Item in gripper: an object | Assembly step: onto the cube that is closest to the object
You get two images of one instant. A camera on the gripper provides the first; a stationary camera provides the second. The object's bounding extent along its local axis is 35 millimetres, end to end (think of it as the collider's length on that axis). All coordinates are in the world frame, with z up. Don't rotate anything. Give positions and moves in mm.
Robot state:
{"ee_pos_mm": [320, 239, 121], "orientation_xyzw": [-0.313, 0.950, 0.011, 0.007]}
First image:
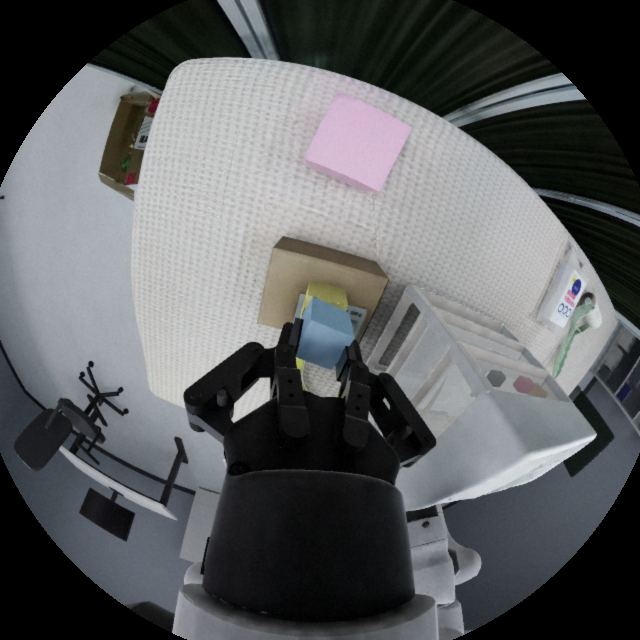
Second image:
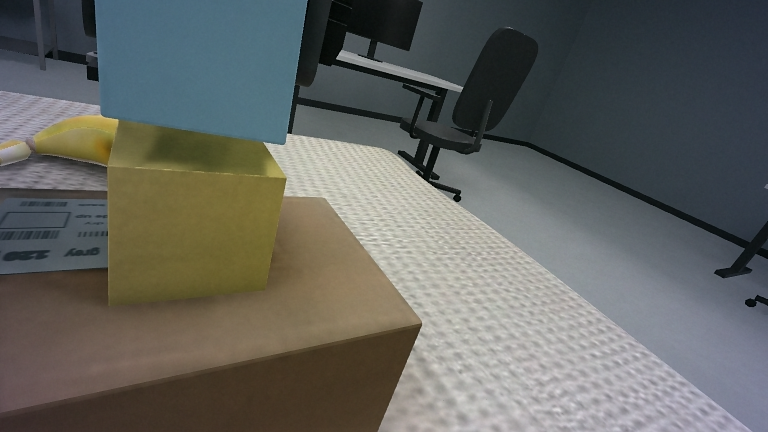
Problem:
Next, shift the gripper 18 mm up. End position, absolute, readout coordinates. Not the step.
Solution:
[320, 239, 139]
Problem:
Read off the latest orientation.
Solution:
[-0.313, 0.950, 0.011, 0.007]
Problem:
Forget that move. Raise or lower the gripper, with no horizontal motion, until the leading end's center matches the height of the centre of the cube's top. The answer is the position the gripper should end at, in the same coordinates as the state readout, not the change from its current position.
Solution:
[320, 239, 112]
